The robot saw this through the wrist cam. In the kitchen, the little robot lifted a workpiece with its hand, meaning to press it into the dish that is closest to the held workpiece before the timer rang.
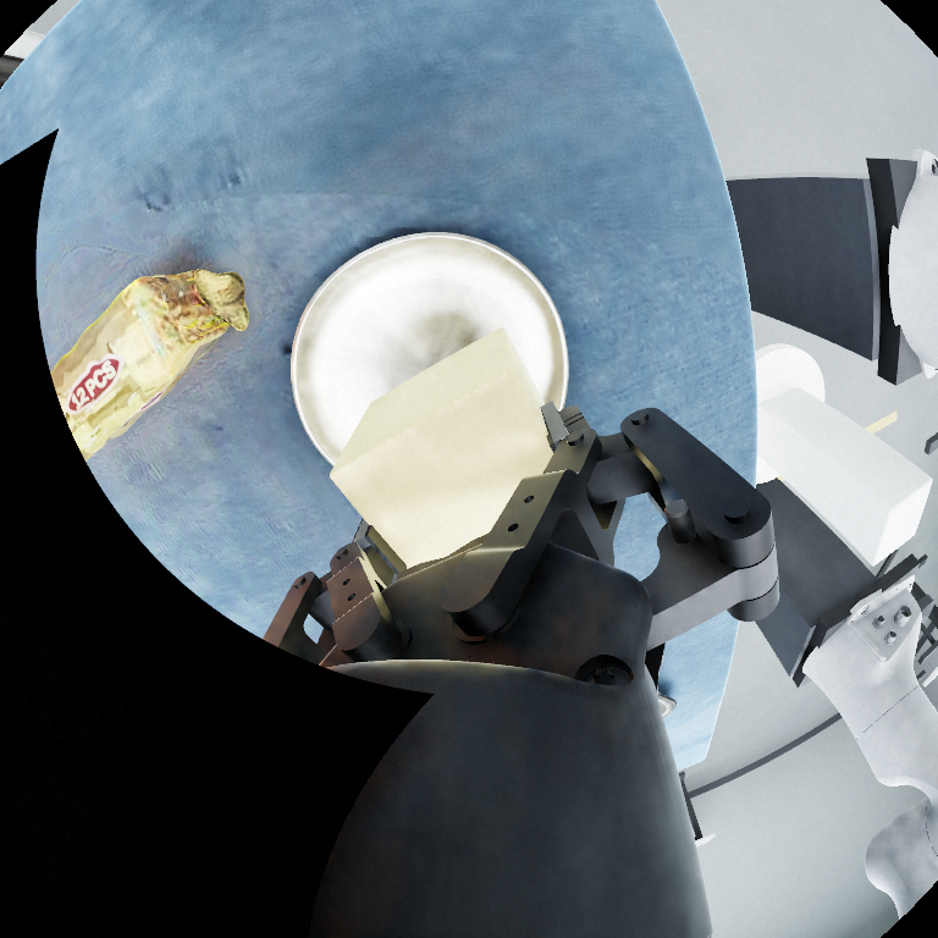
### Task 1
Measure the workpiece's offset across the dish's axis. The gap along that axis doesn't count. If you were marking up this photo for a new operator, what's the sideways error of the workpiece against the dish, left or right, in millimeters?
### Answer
Right, 16.6 mm
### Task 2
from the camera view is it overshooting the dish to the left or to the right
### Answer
to the right
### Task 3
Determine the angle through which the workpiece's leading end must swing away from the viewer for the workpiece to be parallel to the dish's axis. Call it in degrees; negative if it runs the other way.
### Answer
-1.3
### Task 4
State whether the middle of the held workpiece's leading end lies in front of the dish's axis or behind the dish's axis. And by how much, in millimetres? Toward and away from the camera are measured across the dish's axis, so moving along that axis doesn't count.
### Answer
behind, 22.4 mm
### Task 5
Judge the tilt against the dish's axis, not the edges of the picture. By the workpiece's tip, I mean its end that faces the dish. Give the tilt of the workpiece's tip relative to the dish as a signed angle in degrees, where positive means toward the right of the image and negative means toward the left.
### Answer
+4.7°
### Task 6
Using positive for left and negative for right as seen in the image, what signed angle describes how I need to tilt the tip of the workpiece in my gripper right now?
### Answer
4.7°
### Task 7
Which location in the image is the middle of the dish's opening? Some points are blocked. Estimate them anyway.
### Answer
[431, 381]
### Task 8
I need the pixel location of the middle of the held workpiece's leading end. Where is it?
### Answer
[472, 425]
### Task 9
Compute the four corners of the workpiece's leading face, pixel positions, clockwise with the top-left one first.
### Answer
[369, 402], [503, 325], [569, 449], [446, 509]
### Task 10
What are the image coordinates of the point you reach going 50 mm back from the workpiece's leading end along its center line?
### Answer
[472, 479]
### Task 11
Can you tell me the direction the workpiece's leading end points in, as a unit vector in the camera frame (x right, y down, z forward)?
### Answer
[0.01, -0.49, 0.87]
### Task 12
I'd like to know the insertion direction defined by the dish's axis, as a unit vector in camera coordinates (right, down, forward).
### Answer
[-0.08, -0.50, 0.86]
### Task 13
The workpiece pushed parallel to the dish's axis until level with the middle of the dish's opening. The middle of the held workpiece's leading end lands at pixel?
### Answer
[471, 420]
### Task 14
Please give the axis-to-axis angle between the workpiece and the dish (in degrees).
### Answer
4.9 degrees
